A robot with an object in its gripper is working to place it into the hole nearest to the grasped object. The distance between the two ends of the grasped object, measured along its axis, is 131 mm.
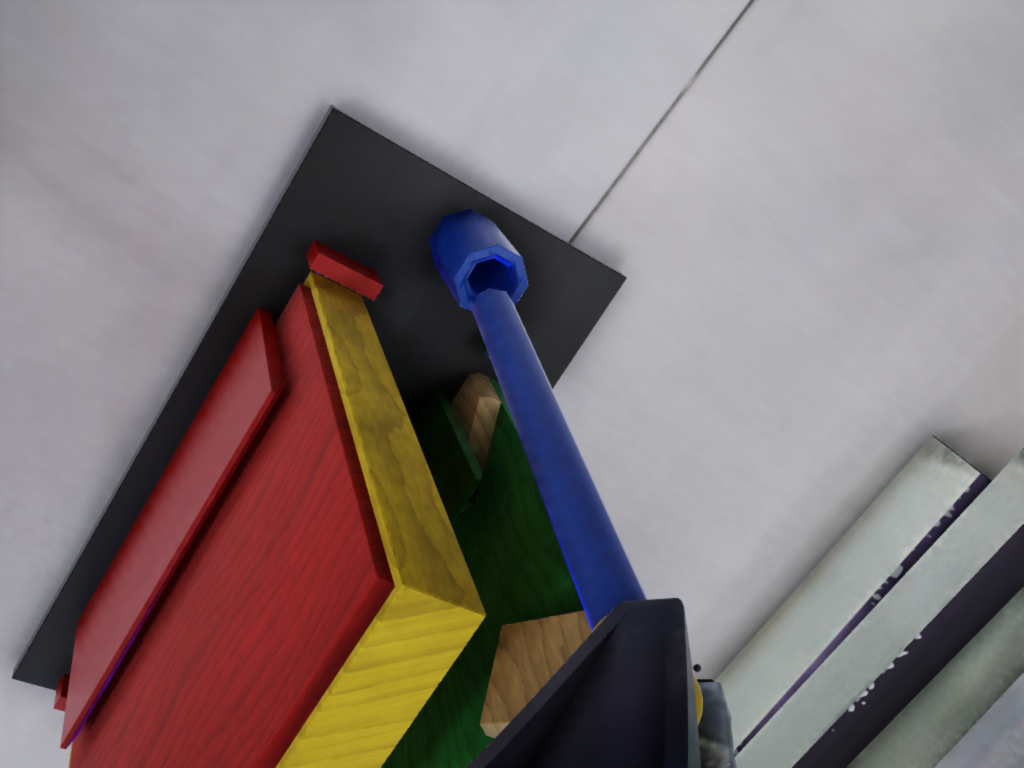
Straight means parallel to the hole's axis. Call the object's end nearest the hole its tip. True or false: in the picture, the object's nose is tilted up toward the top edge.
True
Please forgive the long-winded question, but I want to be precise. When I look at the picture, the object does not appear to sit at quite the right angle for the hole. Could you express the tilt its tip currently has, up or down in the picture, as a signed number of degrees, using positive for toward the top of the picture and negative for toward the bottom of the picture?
+4°
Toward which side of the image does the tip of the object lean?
Right
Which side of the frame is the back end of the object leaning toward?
Left
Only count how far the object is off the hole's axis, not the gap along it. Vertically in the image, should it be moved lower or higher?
Lower
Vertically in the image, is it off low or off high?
High
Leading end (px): [490, 301]
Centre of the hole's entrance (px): [491, 282]
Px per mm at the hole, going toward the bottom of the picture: 3.8
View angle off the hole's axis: 25°
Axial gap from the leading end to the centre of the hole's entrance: 14.5 mm
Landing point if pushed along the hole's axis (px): [476, 280]
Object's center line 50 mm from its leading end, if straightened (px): [554, 396]
